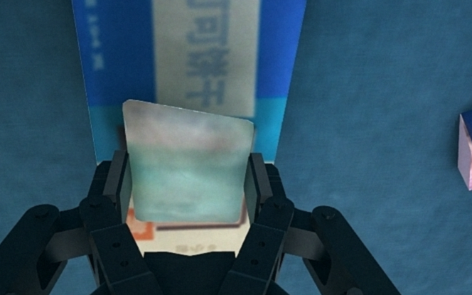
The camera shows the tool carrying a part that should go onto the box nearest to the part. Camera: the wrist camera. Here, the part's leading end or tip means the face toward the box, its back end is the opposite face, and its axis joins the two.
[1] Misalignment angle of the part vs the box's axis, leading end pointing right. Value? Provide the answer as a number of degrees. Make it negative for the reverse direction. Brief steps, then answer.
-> Leading end at (189, 169)
10 mm back along its center line: (189, 185)
If it were straight, that would be at (190, 183)
The difference has a component of 1.5 px left
At about 2.16 px/mm, that's 1.5 / 2.16 = 0.7 mm
Its back end leans asin(0.7 / 10) = 4° that way, so its leading end points right
Answer: 4
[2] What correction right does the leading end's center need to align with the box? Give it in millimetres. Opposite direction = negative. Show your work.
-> Leading end at (189, 169), box at (189, 141)
Gap along the axis ≈ 20.6 mm
Pushed straight on, it lands at (187, 142)
Its miss has a component of 1.5 px left
Scale that way ≈ 1.95 px/mm
Offset = 1.5 / 1.95 = 0.8 mm
Answer: 0.8
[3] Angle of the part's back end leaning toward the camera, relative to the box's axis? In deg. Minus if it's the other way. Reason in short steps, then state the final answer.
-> Leading end at (189, 169)
10 mm back along its center line: (189, 185)
If it were straight, that would be at (190, 183)
The difference has a component of 1.7 px away from the camera
At about 1.54 px/mm, that's 1.7 / 1.54 = 1.1 mm
Its back end leans asin(1.1 / 10) = 6° that way, so its leading end points toward the camera
Answer: -6
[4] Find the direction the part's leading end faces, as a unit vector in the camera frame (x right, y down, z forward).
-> [-0.06, -0.75, 0.66]
